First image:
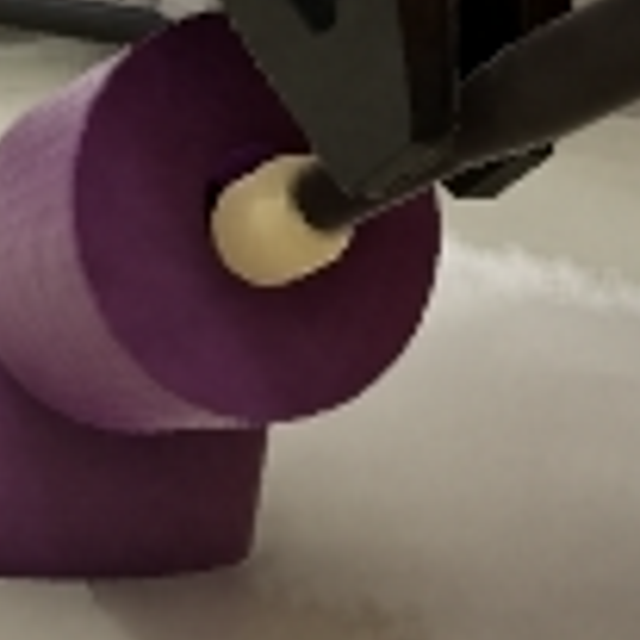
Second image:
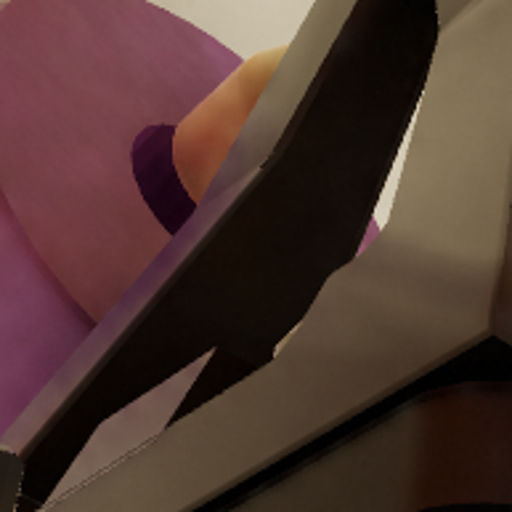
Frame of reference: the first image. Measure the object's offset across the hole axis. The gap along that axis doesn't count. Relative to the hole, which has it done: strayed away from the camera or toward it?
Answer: toward

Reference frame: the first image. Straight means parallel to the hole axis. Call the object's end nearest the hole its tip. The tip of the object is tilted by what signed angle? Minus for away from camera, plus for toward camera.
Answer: +4°

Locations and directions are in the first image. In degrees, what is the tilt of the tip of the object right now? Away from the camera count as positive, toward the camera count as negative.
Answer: -4°

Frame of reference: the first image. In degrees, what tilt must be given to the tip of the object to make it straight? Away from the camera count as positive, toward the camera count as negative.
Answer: +4°

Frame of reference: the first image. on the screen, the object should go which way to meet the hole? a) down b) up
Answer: b

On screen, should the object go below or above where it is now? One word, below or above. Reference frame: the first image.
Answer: above

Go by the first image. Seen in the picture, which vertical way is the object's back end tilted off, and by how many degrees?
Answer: Up, 5°

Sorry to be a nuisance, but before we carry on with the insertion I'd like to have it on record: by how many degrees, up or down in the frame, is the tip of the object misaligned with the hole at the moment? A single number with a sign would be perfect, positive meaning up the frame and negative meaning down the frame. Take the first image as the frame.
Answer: -5°
